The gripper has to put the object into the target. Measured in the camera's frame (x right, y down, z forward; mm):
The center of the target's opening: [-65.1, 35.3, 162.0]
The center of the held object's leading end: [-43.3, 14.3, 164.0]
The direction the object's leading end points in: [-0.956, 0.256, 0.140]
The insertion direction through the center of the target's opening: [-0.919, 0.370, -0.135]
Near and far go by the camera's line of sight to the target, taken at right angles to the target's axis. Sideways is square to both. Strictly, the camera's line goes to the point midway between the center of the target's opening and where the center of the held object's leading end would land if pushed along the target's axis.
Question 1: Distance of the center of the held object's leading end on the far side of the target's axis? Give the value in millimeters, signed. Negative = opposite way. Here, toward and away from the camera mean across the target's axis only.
-2
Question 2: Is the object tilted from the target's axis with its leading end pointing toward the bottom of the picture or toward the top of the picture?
up
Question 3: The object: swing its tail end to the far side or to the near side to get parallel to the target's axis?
far side
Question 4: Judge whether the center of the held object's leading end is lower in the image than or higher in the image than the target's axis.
higher
